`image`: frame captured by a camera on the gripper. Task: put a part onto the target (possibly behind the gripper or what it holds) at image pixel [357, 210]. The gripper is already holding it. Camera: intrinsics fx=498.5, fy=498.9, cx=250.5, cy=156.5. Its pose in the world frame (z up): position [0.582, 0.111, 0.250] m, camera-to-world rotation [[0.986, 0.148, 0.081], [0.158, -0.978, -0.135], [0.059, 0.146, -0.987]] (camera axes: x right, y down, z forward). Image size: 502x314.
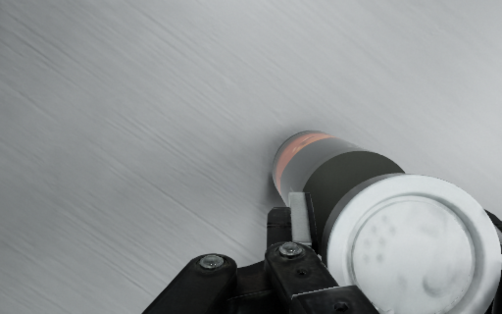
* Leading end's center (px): (399, 251)
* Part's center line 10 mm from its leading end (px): (410, 259)
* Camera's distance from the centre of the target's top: 17.3 cm
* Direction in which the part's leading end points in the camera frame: [0.03, -0.01, 1.00]
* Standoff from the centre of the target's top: 0.0399 m
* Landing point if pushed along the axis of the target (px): (357, 211)
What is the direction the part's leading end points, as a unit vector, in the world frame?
[0.11, -0.12, -0.99]
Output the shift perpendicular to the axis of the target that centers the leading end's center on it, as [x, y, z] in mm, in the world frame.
[0.0, 0.5, 0.0]
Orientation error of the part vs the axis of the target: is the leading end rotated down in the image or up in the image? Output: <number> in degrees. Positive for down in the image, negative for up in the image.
7.9
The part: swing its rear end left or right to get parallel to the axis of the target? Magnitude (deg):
5.4° right
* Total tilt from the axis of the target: 9.6°
